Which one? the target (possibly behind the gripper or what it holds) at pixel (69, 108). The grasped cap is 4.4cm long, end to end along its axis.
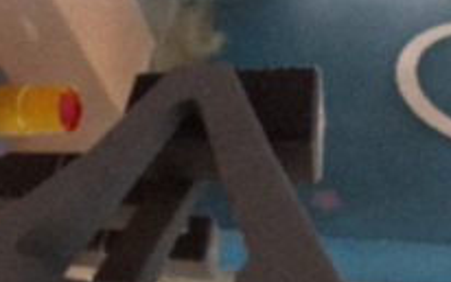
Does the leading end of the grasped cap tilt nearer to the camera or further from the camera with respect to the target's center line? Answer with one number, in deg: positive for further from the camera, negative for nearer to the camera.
0
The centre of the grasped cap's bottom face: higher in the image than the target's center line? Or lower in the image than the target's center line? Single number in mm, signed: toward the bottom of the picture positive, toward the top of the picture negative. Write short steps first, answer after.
Leading end at [141, 125], target at [69, 108]
Gap along the axis ≈ 21.2 mm
Pushed straight on, it lands at [69, 126]
Its miss has a component of 18.1 px toward the bottom of the picture
Scale that way ≈ 3.66 px/mm
Offset = 18.1 / 3.66 = 4.9 mm
Final answer: 4.9
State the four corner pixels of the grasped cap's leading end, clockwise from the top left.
[138, 68], [161, 119], [143, 181], [116, 133]
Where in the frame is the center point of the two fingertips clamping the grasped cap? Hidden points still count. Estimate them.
[211, 99]
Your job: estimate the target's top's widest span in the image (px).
48
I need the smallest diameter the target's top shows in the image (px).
25
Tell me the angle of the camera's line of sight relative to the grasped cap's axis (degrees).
67
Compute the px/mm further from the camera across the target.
1.9
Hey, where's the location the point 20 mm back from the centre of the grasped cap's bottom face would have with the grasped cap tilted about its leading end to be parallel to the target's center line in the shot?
[217, 125]
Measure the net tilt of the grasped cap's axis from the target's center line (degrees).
1
